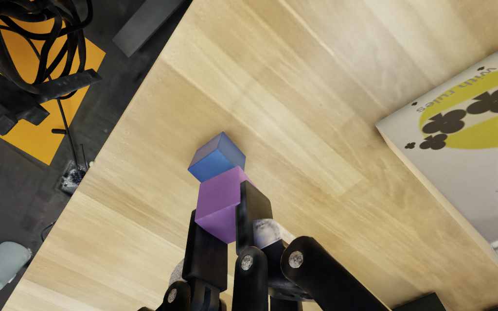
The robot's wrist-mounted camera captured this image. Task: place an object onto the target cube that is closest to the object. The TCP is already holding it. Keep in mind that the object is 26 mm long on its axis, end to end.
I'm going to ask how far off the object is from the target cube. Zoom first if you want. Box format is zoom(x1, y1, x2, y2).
zoom(160, 110, 310, 260)
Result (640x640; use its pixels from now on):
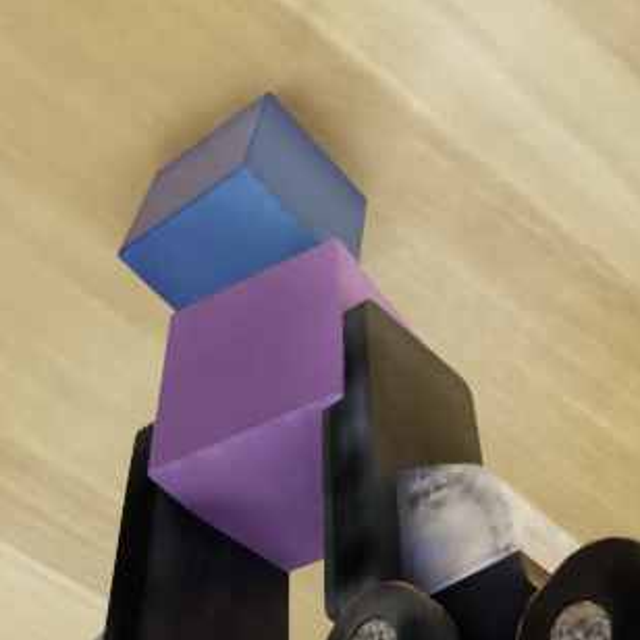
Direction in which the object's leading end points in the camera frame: [-0.05, -0.63, 0.78]

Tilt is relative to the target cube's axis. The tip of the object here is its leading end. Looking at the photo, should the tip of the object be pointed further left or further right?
It should be pointed further right.

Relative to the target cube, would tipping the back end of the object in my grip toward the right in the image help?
No

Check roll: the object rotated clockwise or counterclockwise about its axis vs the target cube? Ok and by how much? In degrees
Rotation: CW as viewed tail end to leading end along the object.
Clockwise, 8°
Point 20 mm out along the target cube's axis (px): [211, 358]
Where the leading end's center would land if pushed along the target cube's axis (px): [316, 268]

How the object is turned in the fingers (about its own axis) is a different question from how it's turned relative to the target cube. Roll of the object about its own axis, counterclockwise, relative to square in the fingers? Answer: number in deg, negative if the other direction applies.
-8
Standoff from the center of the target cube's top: 15.6 mm

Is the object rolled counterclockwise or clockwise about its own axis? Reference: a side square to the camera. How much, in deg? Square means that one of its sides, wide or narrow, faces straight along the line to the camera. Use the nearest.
Counterclockwise, 33°

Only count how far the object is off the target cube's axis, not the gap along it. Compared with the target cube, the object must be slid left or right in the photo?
Left

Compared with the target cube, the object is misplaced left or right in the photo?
Right

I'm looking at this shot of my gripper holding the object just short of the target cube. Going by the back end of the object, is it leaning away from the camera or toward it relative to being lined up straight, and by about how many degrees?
Away from the camera, 7°
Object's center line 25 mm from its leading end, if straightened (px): [280, 470]
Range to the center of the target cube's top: 15.9 cm
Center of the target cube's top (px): [237, 272]
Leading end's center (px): [304, 334]

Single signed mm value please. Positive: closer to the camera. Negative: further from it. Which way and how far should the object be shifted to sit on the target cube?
-3.8

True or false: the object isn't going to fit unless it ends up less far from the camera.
False
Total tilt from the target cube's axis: 10°
